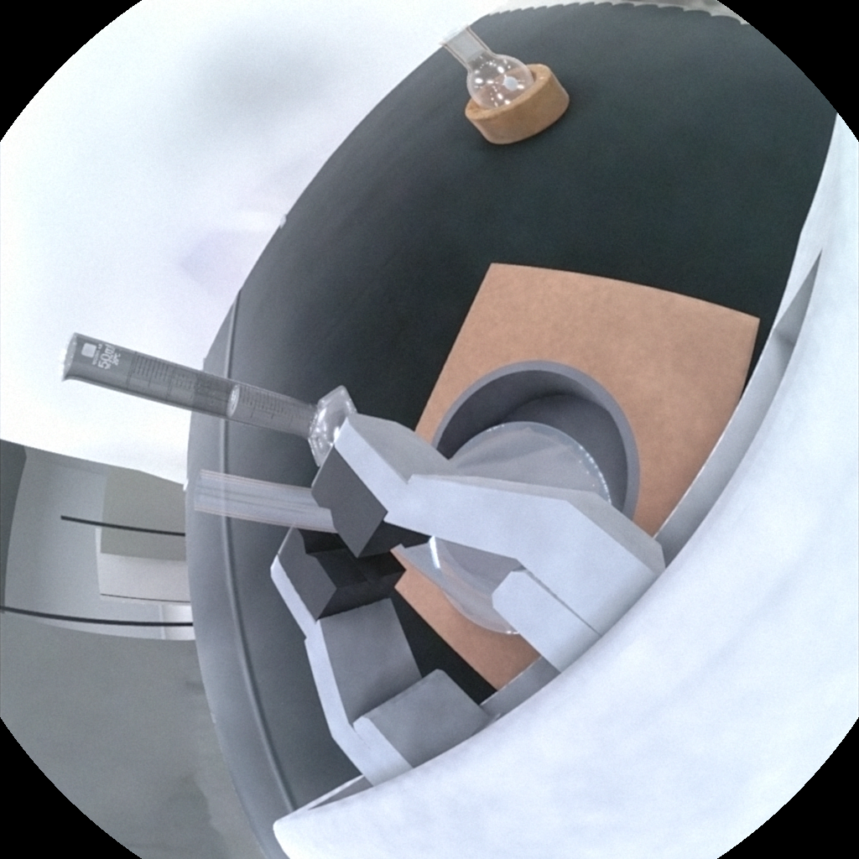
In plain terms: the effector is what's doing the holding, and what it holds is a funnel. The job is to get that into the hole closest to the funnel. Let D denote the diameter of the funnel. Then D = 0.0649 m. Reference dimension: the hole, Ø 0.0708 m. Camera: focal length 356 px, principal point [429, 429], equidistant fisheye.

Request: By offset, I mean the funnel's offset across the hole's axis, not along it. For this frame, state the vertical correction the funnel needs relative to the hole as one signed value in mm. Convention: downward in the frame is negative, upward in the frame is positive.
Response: +15 mm
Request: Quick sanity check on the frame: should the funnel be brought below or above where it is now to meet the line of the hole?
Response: Above
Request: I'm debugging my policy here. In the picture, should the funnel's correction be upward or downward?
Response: Upward
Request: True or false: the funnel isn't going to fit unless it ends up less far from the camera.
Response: False
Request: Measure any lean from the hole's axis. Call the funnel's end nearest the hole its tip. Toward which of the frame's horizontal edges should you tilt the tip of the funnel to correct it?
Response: Toward the top edge
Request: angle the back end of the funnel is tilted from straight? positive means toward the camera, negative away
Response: -2°
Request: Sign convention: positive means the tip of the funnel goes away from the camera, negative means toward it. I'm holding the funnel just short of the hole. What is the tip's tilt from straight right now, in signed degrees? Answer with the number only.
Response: -2
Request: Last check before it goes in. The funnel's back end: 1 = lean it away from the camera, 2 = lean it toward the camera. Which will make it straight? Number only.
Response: 2
